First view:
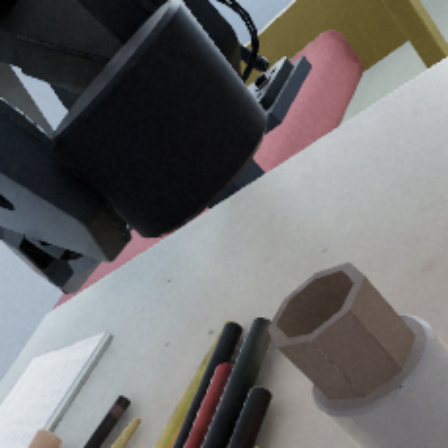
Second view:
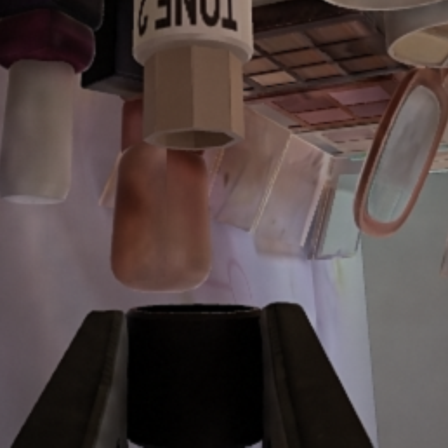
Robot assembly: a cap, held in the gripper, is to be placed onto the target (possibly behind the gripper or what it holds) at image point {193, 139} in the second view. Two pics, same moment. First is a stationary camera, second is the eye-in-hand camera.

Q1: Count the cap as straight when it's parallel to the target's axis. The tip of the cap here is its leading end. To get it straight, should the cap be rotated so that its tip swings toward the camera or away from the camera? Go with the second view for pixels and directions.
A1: Away from the camera
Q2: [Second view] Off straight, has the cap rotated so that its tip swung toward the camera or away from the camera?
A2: Toward the camera
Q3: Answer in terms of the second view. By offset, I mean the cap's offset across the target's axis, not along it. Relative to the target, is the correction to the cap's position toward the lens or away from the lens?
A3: Toward the lens
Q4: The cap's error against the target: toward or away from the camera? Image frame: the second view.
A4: Away
